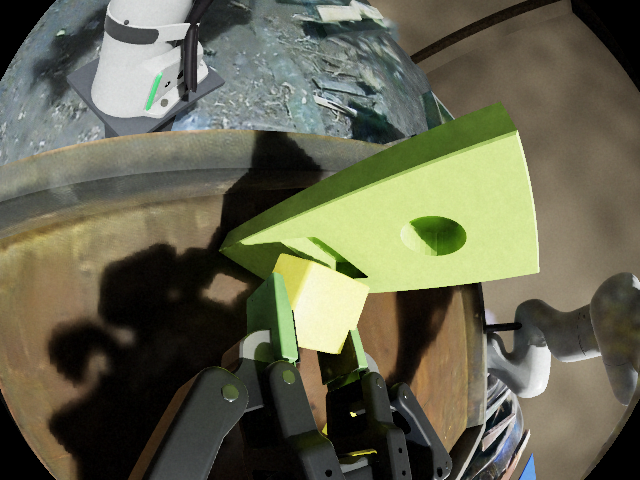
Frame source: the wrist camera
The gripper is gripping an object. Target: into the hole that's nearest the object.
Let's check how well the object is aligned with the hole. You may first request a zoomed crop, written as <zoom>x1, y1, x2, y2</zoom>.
<zoom>230, 180, 430, 380</zoom>
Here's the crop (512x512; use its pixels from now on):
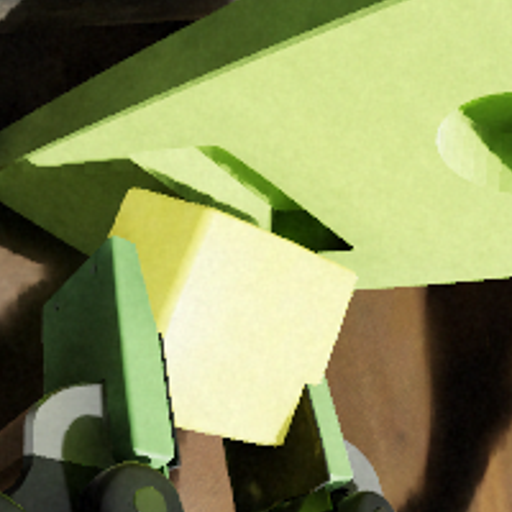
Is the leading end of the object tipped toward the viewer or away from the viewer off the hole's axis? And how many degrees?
17° toward
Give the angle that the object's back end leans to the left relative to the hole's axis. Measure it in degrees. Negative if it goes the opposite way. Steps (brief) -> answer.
Leading end at (247, 229)
30 mm back along its center line: (188, 395)
If it were straight, that would be at (192, 397)
The difference has a component of 4.3 px to the left
At about 6.2 px/mm, that's 4.3 / 6.2 = 0.7 mm
Its back end leans asin(0.7 / 30) = 1° that way, so its leading end points to the right
=> 1
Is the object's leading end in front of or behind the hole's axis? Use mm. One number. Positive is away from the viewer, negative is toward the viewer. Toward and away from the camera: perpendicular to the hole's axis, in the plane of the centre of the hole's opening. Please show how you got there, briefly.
Leading end at (247, 229), hole at (242, 204)
Gap along the axis ≈ 5.2 mm
Pushed straight in, it lands at (255, 203)
Its miss has a component of 5.2 px toward the viewer
Scale that way ≈ 2.46 px/mm
Offset = 5.2 / 2.46 = 2.1 mm
=> -2.1
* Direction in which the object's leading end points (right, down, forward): [0.33, -0.92, 0.21]
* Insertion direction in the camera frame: [0.29, -0.82, 0.49]
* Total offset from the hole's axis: 2.9 mm
